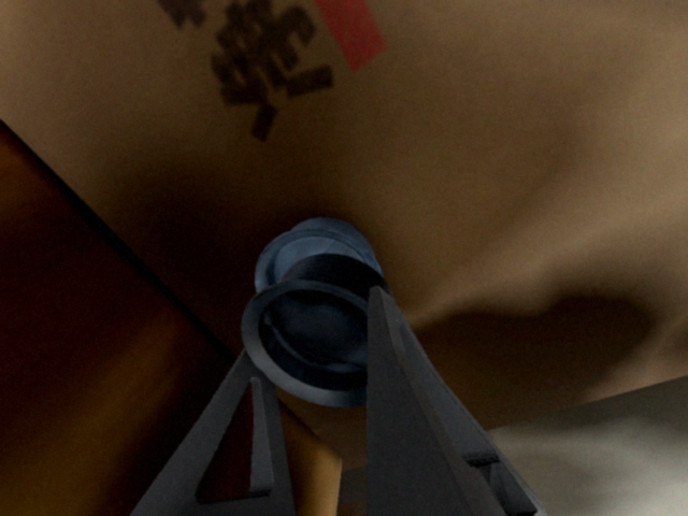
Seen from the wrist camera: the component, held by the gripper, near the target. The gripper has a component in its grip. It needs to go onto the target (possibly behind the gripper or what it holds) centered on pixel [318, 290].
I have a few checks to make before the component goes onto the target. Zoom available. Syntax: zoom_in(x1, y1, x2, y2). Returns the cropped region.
zoom_in(160, 130, 480, 450)
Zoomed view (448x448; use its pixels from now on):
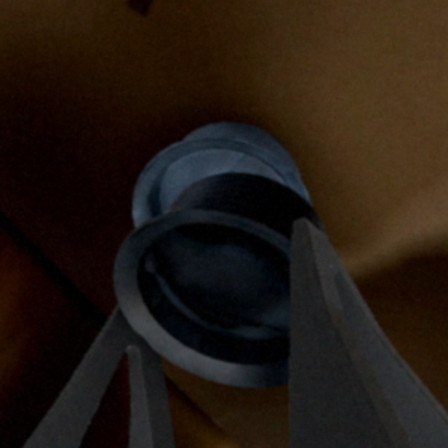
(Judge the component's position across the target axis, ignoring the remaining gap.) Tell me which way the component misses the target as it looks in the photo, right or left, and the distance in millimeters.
Right, 12.5 millimeters
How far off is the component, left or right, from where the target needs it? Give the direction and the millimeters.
12.5 mm right
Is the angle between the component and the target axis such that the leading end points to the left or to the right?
right
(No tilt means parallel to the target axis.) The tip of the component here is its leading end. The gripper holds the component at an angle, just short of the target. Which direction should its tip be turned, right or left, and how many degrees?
Left, 6.6 degrees
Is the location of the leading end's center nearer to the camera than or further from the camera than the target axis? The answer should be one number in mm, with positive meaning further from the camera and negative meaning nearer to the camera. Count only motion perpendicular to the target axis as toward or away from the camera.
+2.4
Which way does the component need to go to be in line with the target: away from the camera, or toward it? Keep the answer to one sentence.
It needs to go toward the camera.
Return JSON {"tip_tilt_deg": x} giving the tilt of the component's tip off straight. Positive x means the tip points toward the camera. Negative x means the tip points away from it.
{"tip_tilt_deg": 4.7}
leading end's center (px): (247, 243)
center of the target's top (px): (221, 224)
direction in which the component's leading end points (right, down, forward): [0.22, -0.46, 0.86]
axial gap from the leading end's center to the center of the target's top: 5.2 mm
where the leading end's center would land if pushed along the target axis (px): (249, 236)
